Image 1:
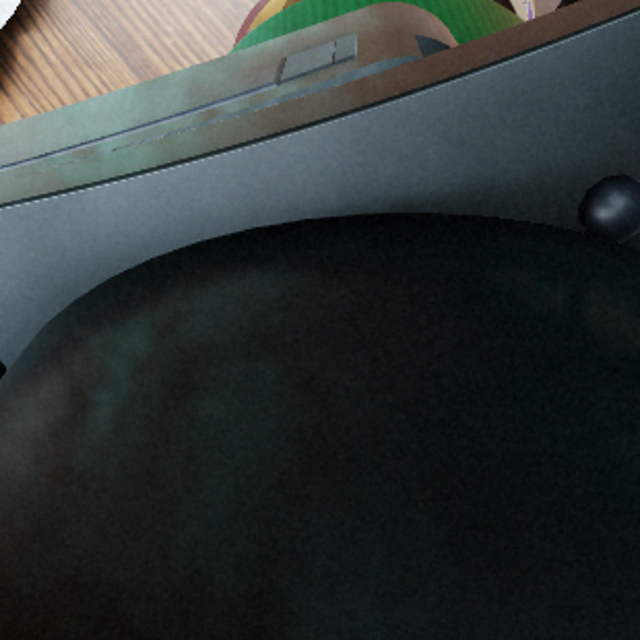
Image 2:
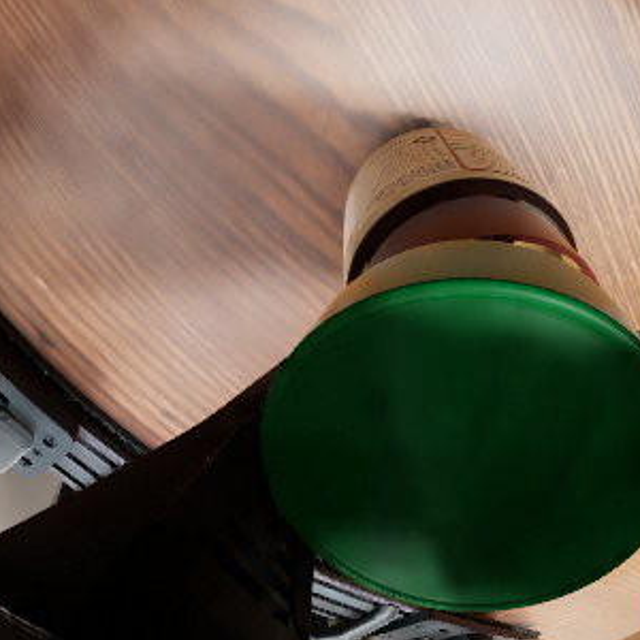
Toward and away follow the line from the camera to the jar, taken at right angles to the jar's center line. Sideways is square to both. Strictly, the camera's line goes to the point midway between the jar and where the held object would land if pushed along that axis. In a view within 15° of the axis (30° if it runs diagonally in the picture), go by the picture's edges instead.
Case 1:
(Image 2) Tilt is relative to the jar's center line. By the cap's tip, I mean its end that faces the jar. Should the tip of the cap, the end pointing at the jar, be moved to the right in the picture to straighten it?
No

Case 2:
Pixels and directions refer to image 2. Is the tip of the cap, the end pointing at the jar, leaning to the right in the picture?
Yes

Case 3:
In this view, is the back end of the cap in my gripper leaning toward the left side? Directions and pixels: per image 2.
Yes

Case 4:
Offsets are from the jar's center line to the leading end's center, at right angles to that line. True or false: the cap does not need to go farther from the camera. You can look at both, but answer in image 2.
False

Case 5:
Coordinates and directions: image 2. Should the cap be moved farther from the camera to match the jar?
Yes

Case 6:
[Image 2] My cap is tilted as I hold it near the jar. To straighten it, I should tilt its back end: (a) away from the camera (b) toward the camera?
a

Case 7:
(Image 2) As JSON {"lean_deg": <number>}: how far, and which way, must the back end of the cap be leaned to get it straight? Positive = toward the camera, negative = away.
{"lean_deg": -20}

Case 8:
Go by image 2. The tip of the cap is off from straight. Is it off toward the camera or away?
away

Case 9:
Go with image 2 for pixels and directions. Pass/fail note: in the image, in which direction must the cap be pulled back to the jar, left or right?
Right

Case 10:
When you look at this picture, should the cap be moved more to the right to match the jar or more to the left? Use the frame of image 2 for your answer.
right

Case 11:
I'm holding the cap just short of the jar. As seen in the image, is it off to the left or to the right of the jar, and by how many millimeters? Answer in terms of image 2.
To the left, 9 mm
